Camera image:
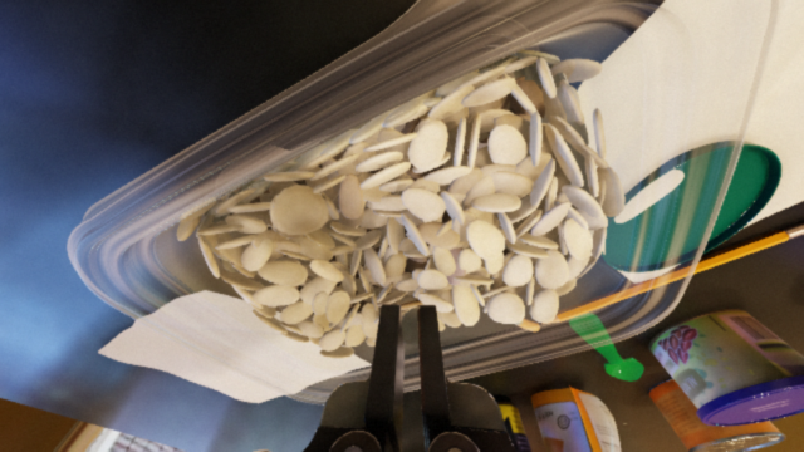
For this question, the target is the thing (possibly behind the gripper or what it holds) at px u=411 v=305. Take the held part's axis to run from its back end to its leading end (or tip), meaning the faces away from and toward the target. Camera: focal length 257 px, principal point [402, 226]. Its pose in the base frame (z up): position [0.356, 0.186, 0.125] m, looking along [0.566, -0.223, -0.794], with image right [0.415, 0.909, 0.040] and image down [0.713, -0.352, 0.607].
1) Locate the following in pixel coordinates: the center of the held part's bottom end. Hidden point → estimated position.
[414, 323]
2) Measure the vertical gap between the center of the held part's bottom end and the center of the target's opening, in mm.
2
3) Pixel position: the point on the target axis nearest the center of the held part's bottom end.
[412, 309]
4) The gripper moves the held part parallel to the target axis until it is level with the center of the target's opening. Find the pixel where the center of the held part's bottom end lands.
[414, 319]
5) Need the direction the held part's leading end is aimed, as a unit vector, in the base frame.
[0.10, -0.05, -0.99]
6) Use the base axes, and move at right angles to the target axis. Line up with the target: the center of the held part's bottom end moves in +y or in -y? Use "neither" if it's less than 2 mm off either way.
+y
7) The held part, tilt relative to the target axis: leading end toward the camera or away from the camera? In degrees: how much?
7° away
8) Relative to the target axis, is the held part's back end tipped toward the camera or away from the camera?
toward
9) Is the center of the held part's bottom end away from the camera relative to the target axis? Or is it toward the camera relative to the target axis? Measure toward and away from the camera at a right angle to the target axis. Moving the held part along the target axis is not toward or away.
away
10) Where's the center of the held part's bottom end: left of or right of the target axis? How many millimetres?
0 mm
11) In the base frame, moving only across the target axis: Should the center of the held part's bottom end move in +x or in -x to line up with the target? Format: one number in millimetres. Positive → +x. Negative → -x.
-9
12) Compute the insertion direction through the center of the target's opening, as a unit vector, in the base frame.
[0.00, 0.00, -1.00]
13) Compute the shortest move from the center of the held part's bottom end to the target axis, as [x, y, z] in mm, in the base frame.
[-8.6, 2.7, 0.0]
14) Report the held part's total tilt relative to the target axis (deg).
7
